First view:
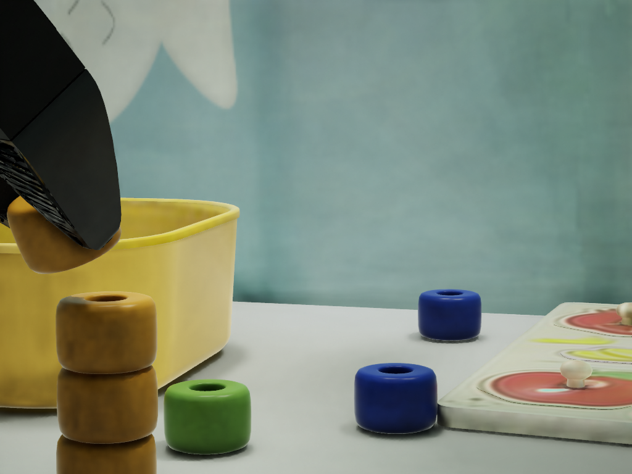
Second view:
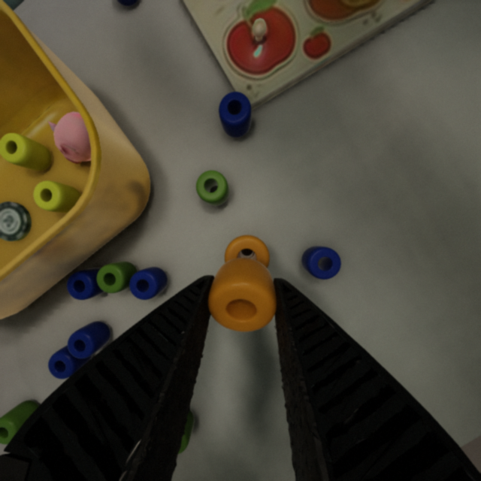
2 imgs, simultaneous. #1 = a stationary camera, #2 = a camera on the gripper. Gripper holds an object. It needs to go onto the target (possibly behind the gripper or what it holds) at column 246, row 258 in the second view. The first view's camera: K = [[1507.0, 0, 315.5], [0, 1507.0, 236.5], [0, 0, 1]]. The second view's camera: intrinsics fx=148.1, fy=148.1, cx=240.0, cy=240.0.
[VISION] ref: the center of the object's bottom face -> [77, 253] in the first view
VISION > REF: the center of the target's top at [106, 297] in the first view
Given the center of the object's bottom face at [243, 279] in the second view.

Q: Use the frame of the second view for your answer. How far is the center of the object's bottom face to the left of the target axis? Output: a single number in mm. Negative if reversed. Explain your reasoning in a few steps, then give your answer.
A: Leading end at [243, 279], target at [246, 258]
Gap along the axis ≈ 12.9 mm
Pushed straight on, it lands at [244, 272]
Its miss has a component of 2.1 px left
Scale that way ≈ 1.7 px/mm
Offset = 2.1 / 1.7 = 1.2 mm
So: 1.2
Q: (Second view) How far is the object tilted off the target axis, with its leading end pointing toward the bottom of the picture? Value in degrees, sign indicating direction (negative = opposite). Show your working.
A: Leading end at [243, 279]
10 mm back along its center line: [242, 293]
If it were straight, that would be at [243, 285]
The difference has a component of 8.5 px toward the bottom of the picture
At about 2.26 px/mm, that's 8.5 / 2.26 = 3.8 mm
Its back end leans asin(3.8 / 10) = 22° that way, so its leading end points toward the top of the picture
So: -22
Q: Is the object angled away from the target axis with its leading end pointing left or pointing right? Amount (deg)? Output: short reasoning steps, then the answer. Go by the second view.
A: Leading end at [243, 279]
10 mm back along its center line: [242, 293]
If it were straight, that would be at [243, 285]
The difference has a component of 0.4 px left
At about 2.29 px/mm, that's 0.4 / 2.29 = 0.2 mm
Its back end leans asin(0.2 / 10) = 1° that way, so its leading end points right
So: right, 1°
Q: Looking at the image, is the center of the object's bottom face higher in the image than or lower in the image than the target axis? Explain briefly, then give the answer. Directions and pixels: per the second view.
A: Leading end at [243, 279], target at [246, 258]
Gap along the axis ≈ 12.9 mm
Pushed straight on, it lands at [244, 272]
Its miss has a component of 13.7 px toward the bottom of the picture
Scale that way ≈ 1.69 px/mm
Offset = 13.7 / 1.69 = 8.1 mm
So: lower
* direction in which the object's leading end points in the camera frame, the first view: [0.31, 0.89, 0.34]
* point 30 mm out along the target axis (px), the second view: [245, 271]
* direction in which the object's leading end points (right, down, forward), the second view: [0.07, -0.41, 0.91]
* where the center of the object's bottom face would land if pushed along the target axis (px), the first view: [78, 300]
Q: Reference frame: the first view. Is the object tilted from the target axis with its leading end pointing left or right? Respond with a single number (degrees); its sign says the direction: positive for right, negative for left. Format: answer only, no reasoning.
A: 19
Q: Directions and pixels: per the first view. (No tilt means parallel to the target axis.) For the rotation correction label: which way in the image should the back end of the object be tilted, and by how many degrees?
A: Right, 19°
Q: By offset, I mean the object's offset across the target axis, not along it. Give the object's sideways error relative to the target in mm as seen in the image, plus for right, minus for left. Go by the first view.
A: -7.6 mm
